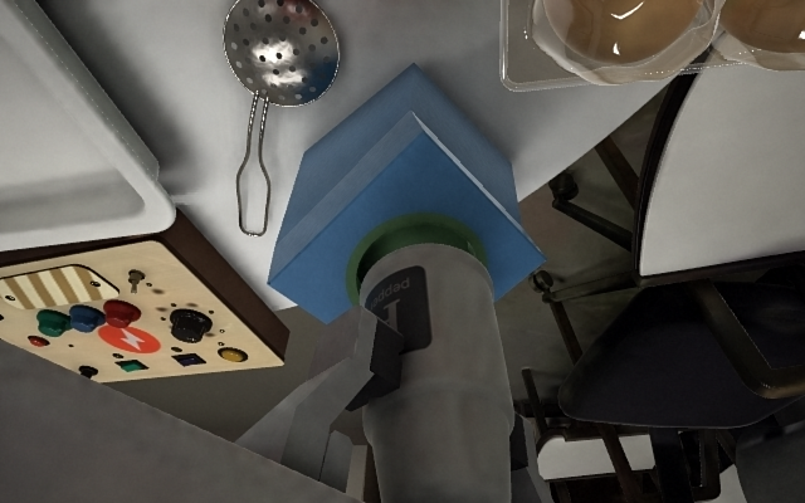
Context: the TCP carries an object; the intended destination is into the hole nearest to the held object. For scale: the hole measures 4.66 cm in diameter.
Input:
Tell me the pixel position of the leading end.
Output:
[426, 296]
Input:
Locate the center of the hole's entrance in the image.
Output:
[417, 277]
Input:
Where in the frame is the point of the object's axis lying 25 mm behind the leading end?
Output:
[431, 352]
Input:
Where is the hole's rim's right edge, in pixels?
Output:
[477, 259]
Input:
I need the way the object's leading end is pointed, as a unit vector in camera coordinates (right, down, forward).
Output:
[-0.02, -0.59, 0.81]
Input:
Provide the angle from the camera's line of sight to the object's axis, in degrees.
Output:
42°
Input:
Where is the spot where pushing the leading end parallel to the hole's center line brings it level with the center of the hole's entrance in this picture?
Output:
[418, 270]
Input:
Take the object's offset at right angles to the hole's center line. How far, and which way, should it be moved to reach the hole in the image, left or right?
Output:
1 mm left
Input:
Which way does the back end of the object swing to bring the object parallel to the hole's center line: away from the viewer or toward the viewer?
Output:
toward
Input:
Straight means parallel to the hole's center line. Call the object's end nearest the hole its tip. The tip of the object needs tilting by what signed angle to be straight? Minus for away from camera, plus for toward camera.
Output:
-4°
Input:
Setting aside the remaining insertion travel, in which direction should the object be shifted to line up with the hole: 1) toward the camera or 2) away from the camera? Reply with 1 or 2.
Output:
2
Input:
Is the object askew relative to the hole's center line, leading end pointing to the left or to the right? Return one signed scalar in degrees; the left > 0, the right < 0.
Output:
-8
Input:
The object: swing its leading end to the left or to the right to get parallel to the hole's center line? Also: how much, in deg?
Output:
left, 8°
